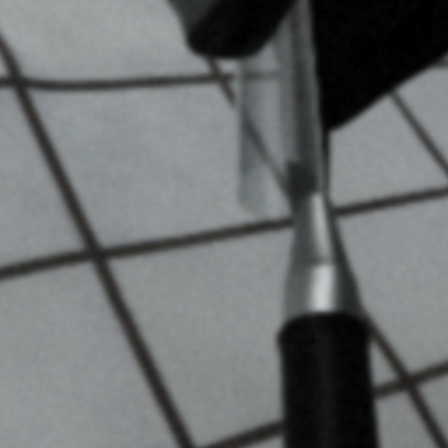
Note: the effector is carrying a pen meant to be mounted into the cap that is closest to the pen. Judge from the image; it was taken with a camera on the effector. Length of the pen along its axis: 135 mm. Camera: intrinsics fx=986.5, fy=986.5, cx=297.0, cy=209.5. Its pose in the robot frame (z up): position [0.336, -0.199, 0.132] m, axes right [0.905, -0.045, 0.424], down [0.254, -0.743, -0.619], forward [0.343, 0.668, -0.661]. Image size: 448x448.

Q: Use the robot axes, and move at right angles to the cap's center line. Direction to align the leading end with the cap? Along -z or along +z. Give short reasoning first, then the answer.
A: Move right ≈ -3.4 mm, along [0.89, 0.00, 0.46]
Move farther from the camera ≈ 5.2 mm, along [0.46, -0.01, -0.89]
z: -3.4 × 0.46 + 5.2 × -0.89 = -6.2 mm
So: -z

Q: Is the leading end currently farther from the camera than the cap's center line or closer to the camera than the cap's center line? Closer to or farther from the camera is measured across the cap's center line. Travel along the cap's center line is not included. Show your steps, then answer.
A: Leading end at (314, 203), cap at (281, 191)
Gap along the axis ≈ 6.8 mm
Pushed straight in, it lands at (310, 156)
Its miss has a component of 33.9 px closer to the camera
Scale that way ≈ 6.53 px/mm
Offset = 33.9 / 6.53 = 5.2 mm
So: Closer

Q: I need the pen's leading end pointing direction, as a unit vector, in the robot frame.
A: [-0.03, 1.00, 0.06]

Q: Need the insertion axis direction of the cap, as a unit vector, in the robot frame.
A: [0.00, 1.00, -0.01]

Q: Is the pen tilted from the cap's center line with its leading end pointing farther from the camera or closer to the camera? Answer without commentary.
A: Closer

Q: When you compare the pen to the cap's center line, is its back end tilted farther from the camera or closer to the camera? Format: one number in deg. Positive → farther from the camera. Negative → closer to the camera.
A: 4

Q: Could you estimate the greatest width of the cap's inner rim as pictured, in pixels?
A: 83

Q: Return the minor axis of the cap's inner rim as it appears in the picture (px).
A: 57

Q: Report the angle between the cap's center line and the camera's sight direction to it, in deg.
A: 47

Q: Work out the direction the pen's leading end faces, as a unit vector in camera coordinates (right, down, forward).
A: [-0.04, -0.79, 0.62]

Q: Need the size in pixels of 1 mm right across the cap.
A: 9.2
